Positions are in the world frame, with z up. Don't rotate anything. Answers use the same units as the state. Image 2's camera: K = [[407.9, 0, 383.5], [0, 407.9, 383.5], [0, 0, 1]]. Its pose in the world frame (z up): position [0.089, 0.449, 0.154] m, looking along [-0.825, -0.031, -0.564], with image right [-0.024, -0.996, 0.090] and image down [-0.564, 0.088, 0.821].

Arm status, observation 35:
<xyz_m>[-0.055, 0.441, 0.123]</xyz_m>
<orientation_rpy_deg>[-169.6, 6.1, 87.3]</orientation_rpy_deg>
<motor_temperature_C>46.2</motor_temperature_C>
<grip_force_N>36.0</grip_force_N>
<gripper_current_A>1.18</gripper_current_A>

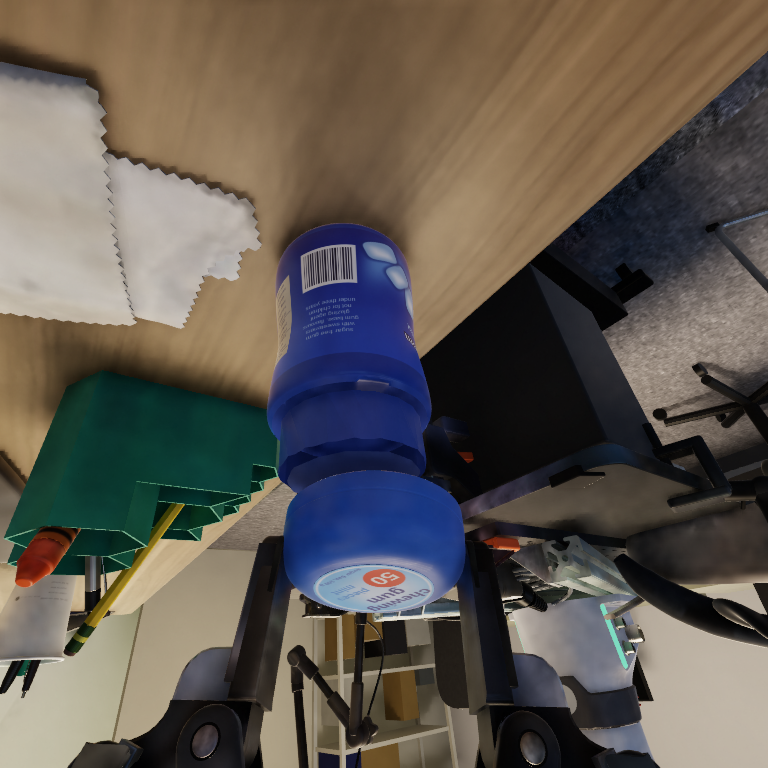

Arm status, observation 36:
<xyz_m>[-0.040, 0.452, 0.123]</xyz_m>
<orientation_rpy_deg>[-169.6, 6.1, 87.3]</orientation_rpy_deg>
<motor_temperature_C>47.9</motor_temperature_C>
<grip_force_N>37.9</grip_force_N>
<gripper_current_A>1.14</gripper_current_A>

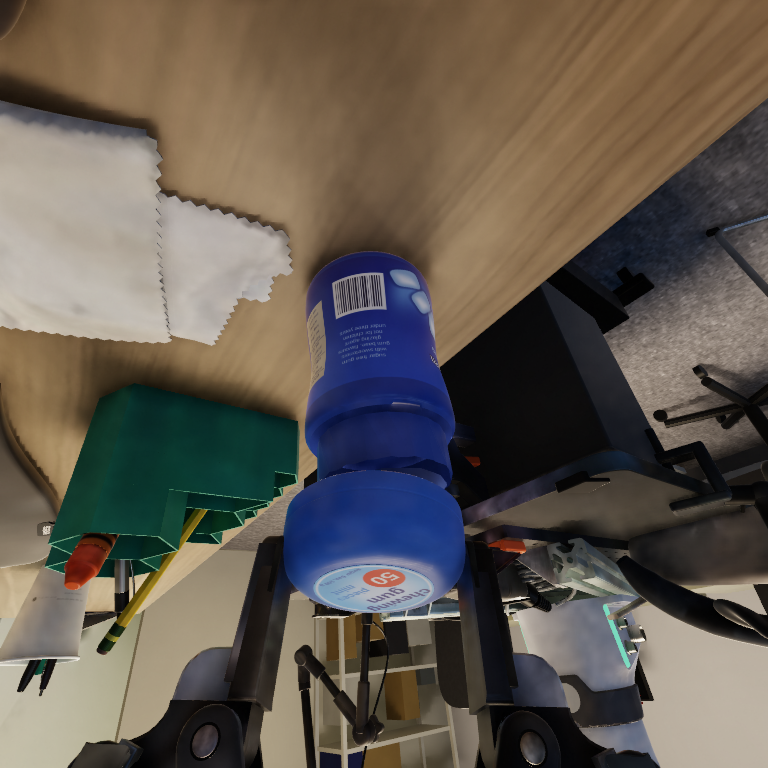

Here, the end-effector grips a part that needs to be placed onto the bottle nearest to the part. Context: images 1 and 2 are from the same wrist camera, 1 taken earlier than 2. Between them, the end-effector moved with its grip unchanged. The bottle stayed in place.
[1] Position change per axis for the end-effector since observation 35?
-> [0.015, 0.011, 0.000]
